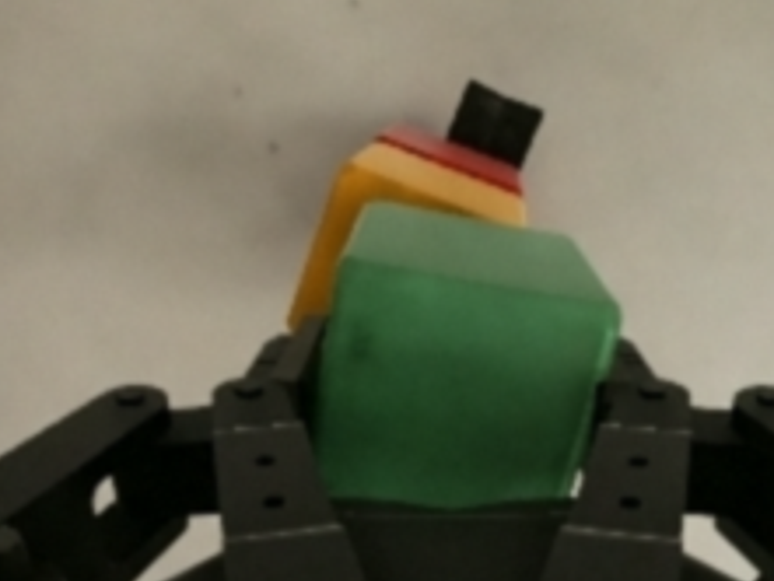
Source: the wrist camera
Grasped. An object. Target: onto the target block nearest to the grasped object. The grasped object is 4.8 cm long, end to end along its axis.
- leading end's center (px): (451, 315)
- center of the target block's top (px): (400, 289)
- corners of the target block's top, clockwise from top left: (341, 162), (530, 236), (457, 405), (281, 335)
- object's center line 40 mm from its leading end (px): (455, 396)
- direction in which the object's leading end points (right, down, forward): [-0.03, -0.15, 0.99]
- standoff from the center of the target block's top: 7 mm
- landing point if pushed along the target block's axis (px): (454, 305)
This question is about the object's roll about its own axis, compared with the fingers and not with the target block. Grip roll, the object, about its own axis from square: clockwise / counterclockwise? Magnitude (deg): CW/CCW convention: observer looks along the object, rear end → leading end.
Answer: clockwise, 10.8°
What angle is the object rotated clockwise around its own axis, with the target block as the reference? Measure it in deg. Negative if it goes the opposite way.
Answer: -10.0
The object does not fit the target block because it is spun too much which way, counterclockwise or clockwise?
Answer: counterclockwise
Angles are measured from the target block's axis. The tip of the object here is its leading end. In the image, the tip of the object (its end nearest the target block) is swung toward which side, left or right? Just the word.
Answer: left
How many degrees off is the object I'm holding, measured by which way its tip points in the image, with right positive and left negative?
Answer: -4.8°
